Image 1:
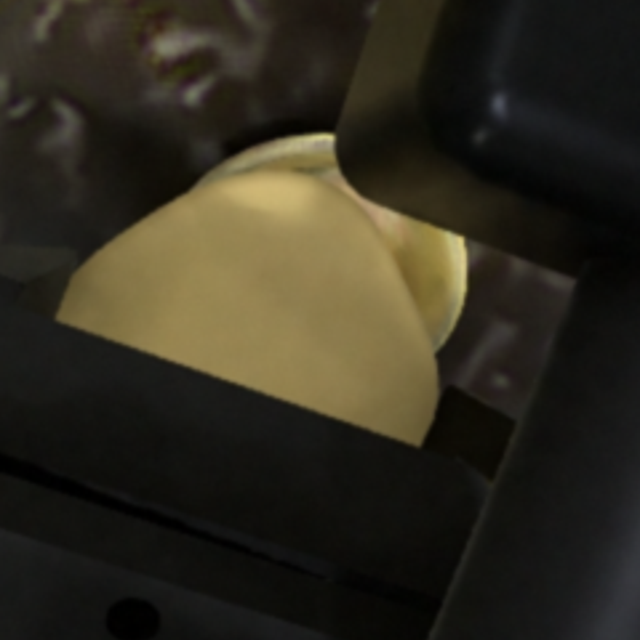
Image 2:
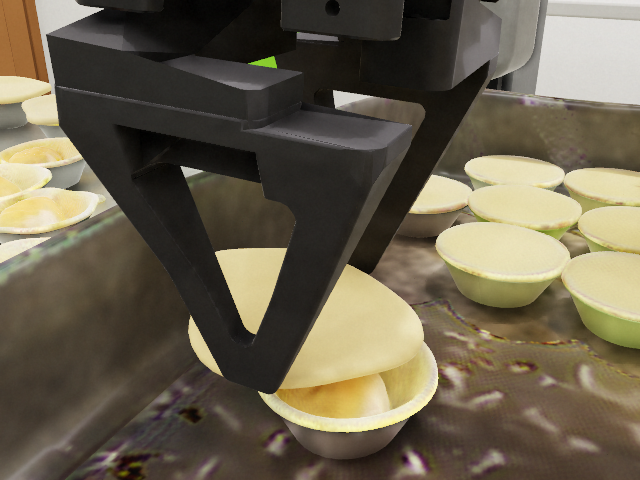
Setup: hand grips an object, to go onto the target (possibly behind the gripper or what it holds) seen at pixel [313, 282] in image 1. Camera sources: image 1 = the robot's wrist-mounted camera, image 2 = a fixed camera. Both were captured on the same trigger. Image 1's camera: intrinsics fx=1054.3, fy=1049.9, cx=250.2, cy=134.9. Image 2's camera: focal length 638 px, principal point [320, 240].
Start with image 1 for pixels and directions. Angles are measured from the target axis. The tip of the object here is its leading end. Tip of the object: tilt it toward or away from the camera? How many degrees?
Toward, 3°
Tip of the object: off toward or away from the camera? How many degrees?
Away, 3°
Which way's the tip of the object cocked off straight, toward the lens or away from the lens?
Away
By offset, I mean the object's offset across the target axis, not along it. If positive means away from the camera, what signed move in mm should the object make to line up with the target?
-11.4 mm
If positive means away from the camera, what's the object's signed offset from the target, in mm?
+11.4 mm
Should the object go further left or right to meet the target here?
right
